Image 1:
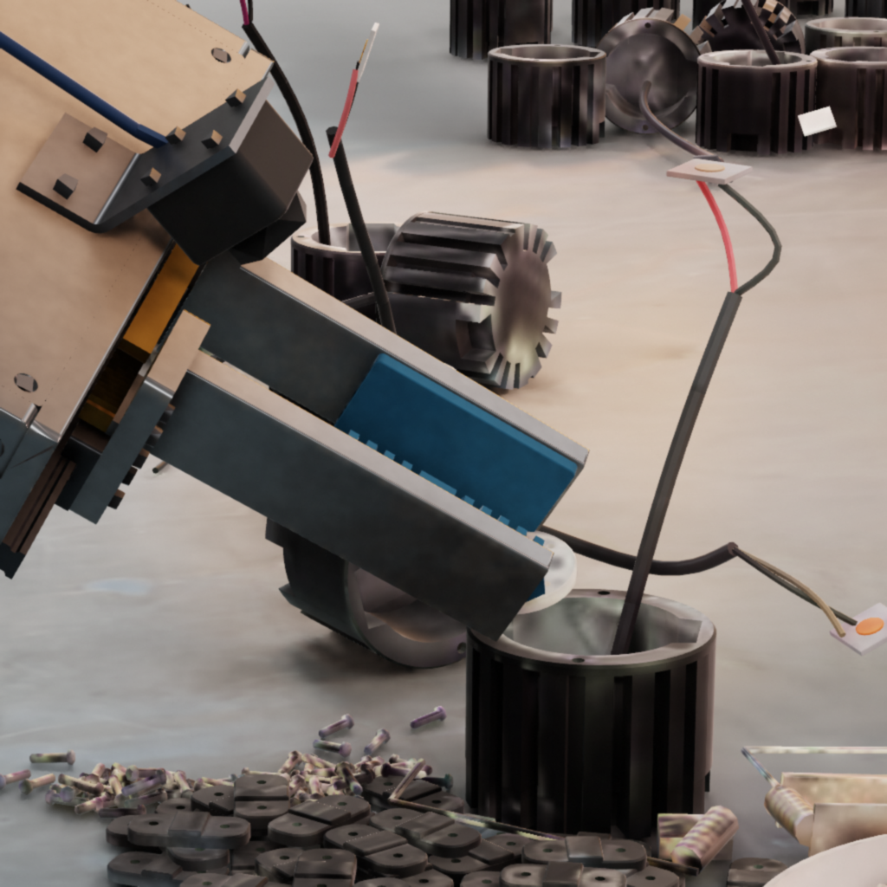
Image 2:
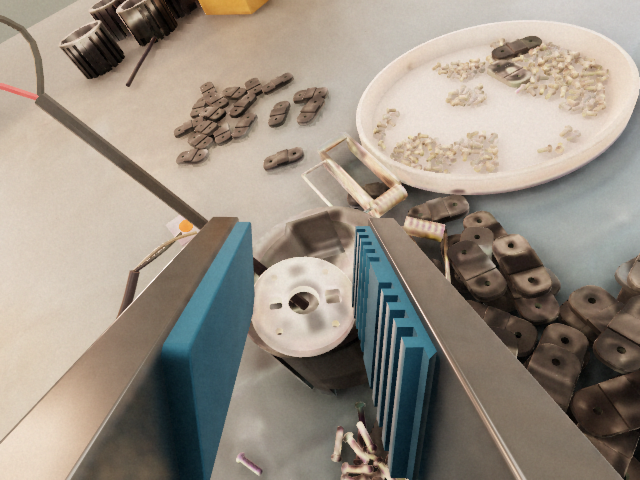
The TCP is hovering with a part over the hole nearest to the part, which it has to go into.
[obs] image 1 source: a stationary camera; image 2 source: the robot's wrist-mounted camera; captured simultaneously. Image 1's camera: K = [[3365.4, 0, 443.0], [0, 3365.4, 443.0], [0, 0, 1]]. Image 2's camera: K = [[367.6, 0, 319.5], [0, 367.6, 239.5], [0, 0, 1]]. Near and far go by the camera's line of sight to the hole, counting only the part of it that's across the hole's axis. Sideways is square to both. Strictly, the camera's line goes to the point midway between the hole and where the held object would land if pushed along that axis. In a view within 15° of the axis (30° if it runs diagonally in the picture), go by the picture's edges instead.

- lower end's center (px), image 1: [514, 576]
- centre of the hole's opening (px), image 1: [591, 625]
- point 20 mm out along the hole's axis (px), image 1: [593, 531]
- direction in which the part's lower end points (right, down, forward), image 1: [0.08, 0.82, 0.56]
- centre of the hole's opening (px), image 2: [312, 271]
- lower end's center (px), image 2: [303, 305]
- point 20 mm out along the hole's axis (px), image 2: [286, 230]
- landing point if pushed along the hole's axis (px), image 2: [315, 321]
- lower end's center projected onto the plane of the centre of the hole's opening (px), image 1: [513, 620]
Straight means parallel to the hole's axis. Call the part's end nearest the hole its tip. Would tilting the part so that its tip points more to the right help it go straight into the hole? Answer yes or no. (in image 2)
yes
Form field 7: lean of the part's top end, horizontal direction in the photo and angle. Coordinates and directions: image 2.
Right, 17°
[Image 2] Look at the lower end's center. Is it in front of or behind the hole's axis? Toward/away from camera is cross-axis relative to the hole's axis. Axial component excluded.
in front
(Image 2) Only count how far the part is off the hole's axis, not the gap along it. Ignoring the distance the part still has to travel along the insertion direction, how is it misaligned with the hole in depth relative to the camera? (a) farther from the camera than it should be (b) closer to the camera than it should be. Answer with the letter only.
b
